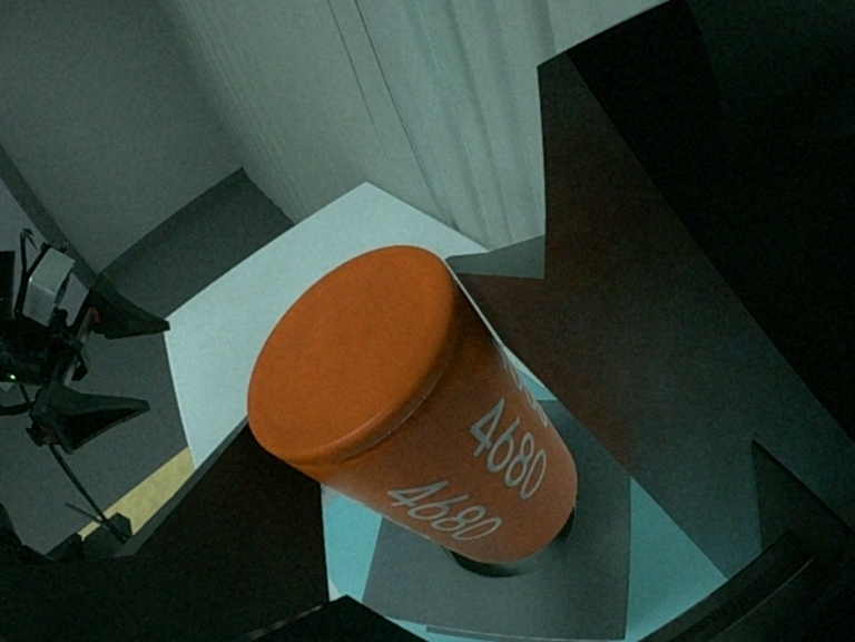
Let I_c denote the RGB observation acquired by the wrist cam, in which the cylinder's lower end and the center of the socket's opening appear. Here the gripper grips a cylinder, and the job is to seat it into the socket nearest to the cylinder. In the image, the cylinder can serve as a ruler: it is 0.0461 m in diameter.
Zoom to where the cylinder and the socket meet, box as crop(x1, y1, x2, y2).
crop(170, 142, 670, 642)
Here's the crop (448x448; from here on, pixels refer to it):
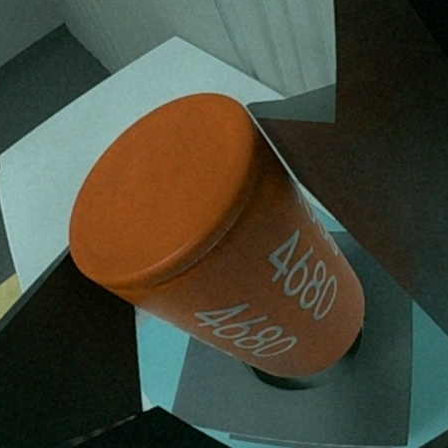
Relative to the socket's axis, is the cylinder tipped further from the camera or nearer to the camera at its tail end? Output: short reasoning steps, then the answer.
Bottom at [298, 312]
50 mm back along its center line: [223, 246]
If it were straight, that would be at [270, 240]
The difference has a component of 14.8 px further from the camera
At about 3.48 px/mm, that's 14.8 / 3.48 = 4.3 mm
Its tail end leans asin(4.3 / 50) = 5° that way, so its bottom points nearer to the camera
Final answer: further
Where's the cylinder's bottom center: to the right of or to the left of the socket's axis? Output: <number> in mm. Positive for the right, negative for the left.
2.1
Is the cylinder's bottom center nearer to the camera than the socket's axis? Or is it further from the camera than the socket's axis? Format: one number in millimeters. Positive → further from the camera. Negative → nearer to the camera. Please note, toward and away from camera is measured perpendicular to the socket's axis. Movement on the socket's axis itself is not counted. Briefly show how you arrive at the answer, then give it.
Bottom at [298, 312], socket at [298, 327]
Gap along the axis ≈ 23.6 mm
Pushed straight in, it lands at [306, 332]
Its miss has a component of 6.9 px nearer to the camera
Scale that way ≈ 2.34 px/mm
Offset = 6.9 / 2.34 = 2.9 mm
Final answer: -2.9
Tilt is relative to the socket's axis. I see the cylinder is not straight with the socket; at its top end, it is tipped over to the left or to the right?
It is tipped to the left.
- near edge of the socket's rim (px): [321, 385]
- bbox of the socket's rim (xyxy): [236, 271, 363, 389]
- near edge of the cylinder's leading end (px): [321, 371]
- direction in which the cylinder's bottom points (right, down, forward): [0.49, 0.61, 0.62]
